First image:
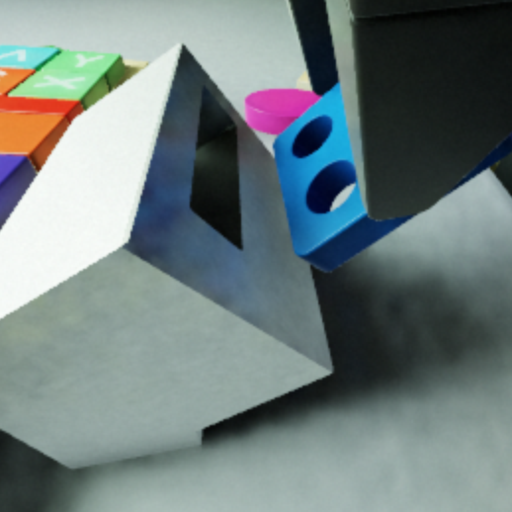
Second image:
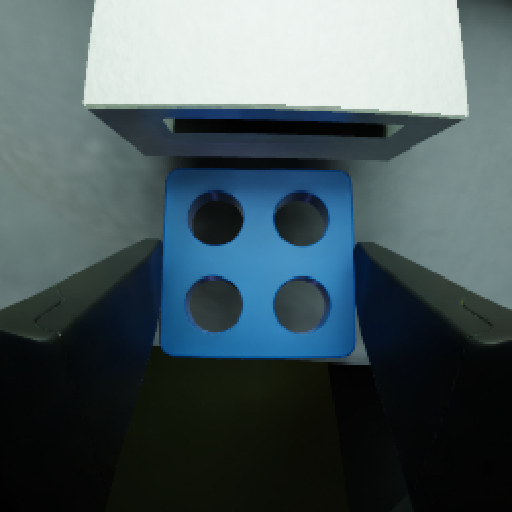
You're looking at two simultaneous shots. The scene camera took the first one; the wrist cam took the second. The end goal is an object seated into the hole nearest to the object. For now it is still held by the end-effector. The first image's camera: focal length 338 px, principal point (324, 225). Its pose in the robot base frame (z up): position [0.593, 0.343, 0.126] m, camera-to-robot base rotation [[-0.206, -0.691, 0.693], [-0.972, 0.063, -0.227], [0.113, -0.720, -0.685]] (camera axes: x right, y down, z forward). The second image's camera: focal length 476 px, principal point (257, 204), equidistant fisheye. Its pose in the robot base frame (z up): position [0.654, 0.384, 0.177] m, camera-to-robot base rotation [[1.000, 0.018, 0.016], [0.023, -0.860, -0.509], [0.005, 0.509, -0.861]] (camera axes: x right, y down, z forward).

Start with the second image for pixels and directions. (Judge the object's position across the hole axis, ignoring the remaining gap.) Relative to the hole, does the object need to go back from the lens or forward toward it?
Forward toward the lens, 17.3 mm.
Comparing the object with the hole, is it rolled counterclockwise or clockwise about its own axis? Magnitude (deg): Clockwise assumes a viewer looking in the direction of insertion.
counterclockwise, 1 degree
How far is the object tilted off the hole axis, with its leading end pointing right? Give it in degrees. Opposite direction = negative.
-1
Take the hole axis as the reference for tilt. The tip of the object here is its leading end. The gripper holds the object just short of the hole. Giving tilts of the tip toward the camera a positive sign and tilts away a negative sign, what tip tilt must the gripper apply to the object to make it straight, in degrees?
+10°
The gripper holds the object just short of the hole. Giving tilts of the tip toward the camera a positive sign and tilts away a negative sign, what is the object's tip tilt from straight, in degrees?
-10°
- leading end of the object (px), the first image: (292, 199)
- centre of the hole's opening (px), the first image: (219, 154)
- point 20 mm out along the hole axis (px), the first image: (296, 106)
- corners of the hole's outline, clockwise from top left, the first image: (203, 83), (236, 124), (242, 252), (189, 208)
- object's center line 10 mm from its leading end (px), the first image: (324, 175)
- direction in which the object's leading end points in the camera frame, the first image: [-0.77, 0.55, 0.32]
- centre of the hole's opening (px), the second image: (283, 127)
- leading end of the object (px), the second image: (258, 173)
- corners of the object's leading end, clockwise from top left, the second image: (168, 167), (348, 169), (342, 180), (174, 178)
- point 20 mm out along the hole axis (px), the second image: (282, 222)
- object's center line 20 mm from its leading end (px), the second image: (258, 254)
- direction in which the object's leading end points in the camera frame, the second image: [0.01, -0.97, 0.24]
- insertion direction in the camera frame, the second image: [0.02, -1.00, 0.07]
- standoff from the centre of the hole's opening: 7.6 mm
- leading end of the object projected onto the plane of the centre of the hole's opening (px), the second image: (259, 143)
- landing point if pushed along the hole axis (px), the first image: (266, 214)
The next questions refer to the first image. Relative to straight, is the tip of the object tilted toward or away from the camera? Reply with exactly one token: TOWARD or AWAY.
AWAY
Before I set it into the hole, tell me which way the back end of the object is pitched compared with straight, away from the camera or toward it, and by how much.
Toward the camera by 5°
